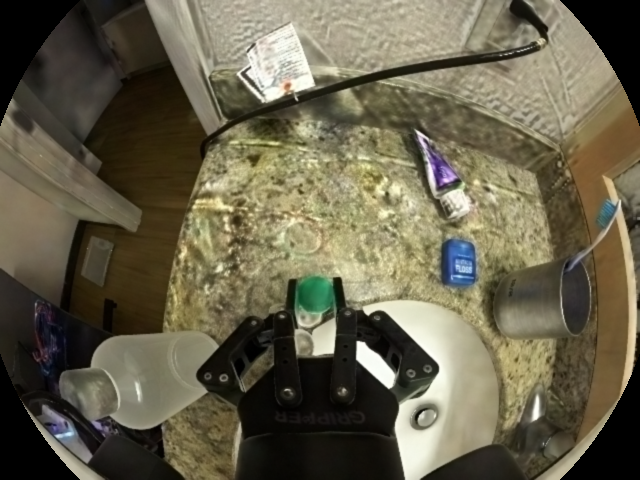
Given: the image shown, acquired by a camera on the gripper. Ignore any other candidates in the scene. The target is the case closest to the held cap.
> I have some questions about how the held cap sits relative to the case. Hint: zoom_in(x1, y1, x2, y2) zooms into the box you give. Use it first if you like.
zoom_in(260, 240, 360, 340)
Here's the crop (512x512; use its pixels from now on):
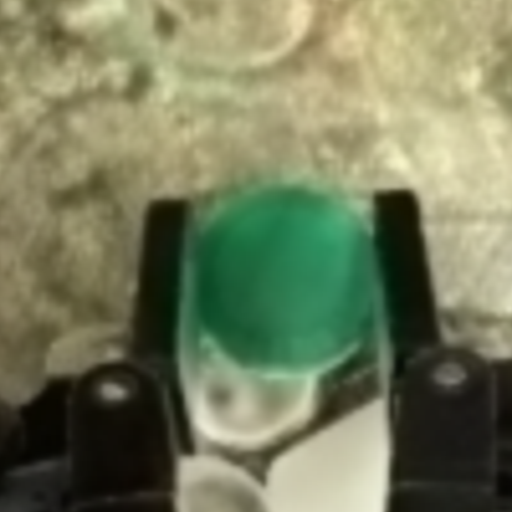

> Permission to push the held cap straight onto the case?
Not yet. Tilt the held cap's rear end 8° toward the bottom of the picture, pivoting on its leading end. Move the held cap 6 mm to the left and 15 mm toward the bottom of the picture. Then slide it straight on.
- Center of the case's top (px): (248,375)
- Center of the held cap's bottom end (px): (284,285)
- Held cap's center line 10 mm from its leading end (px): (284,273)
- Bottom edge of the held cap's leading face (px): (284,381)
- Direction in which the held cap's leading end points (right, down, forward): [-0.01, 0.43, 0.90]

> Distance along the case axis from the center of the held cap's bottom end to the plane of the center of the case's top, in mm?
Unclear when looking along the axis: roughly 5 to 28 mm. A side view would settle it.
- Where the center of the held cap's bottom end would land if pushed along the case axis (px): (284,292)
